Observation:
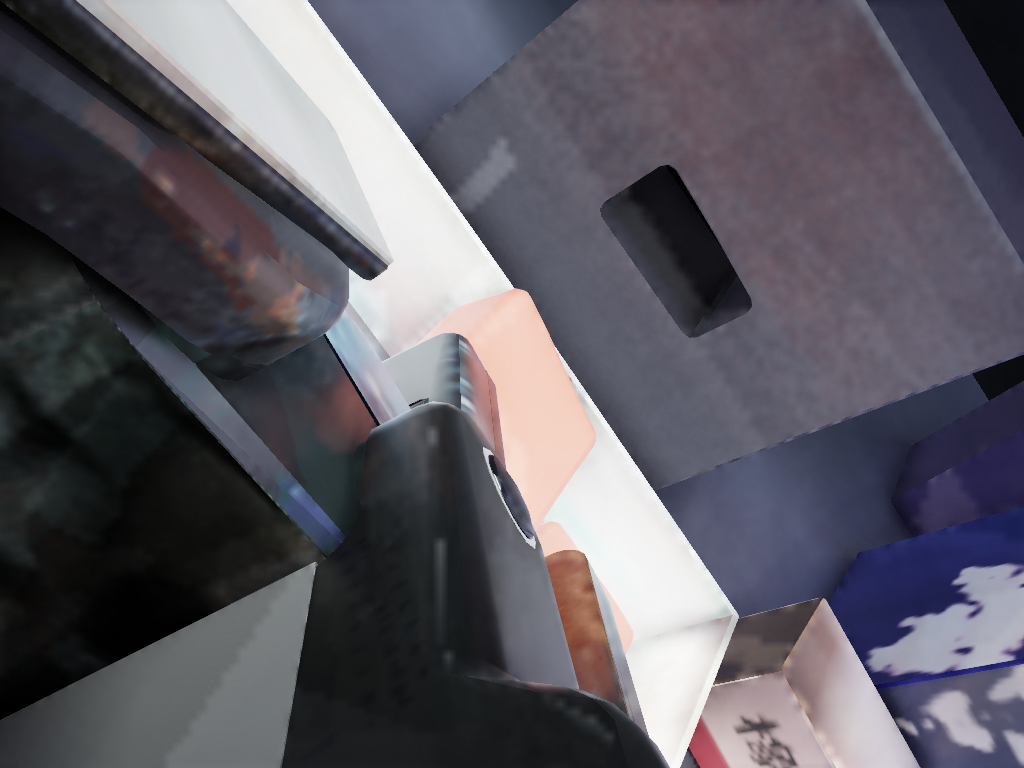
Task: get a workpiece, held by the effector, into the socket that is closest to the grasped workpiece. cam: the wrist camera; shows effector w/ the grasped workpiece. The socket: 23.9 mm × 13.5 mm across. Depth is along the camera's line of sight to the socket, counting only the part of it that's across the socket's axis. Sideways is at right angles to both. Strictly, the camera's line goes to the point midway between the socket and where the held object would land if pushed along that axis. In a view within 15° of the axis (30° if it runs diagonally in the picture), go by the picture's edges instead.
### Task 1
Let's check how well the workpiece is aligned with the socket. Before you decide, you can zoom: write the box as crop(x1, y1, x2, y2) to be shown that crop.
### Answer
crop(350, 0, 830, 480)
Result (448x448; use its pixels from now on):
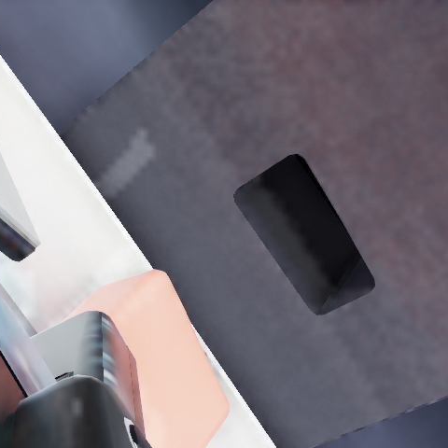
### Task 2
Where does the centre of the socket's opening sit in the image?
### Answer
(307, 238)
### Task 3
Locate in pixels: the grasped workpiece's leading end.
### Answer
(171, 345)
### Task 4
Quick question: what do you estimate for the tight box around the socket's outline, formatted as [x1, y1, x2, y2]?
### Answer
[234, 157, 373, 314]
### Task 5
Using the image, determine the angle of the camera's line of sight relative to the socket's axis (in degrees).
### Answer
29
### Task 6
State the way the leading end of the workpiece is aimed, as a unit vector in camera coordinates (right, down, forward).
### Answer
[0.46, -0.55, 0.70]
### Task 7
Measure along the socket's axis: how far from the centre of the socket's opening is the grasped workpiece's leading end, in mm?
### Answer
30.9 mm
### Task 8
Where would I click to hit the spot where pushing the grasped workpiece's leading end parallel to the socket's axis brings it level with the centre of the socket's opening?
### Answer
(255, 250)
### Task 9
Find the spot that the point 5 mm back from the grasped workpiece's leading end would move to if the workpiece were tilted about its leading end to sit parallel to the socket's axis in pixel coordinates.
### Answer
(154, 364)
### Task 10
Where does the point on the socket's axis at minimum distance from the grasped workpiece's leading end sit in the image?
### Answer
(229, 335)
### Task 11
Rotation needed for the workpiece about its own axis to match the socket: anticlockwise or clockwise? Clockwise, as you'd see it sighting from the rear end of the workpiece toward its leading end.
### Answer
anticlockwise
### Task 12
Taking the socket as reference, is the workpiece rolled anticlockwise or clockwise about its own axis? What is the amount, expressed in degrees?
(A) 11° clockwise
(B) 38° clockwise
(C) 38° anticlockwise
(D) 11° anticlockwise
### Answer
A
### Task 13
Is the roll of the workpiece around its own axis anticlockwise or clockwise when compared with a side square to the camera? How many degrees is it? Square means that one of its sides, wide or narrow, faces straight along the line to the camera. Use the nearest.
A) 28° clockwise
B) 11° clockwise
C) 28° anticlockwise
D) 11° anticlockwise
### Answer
A
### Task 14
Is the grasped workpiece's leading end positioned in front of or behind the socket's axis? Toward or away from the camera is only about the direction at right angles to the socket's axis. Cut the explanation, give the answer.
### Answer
behind
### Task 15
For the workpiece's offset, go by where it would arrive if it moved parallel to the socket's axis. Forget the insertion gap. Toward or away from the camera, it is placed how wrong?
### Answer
Too far away from the camera
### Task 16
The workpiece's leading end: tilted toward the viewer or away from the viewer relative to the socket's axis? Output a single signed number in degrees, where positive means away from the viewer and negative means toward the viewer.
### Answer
-4
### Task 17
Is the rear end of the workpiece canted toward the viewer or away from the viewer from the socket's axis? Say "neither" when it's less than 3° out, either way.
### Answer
away
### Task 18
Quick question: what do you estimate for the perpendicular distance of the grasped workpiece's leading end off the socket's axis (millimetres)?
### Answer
8.9
